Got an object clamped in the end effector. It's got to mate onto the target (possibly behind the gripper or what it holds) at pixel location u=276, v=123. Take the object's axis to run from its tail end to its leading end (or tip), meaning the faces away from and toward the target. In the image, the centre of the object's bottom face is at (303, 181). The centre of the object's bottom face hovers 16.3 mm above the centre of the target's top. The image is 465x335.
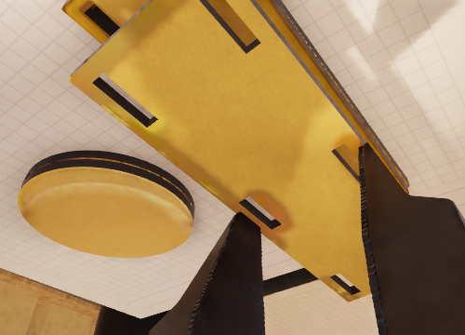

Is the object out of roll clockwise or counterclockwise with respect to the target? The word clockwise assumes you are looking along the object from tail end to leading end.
counterclockwise

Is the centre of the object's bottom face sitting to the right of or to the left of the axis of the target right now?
right

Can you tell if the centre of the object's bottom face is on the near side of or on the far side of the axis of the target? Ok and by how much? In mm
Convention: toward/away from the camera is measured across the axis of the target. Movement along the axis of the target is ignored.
far side, 4.4 mm

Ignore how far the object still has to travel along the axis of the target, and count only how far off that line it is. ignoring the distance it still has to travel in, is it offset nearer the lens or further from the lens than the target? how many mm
further from the lens, 4.4 mm

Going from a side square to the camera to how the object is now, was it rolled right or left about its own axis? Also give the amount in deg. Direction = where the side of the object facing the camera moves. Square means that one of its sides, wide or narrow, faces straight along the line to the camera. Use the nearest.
left, 30°

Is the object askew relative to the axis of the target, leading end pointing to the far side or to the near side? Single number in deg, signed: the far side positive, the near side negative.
8

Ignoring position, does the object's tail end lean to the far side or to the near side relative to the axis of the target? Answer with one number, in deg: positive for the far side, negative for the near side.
-8

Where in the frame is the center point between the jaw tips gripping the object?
(304, 185)

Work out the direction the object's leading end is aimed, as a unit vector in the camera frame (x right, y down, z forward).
[-0.02, -0.67, 0.74]
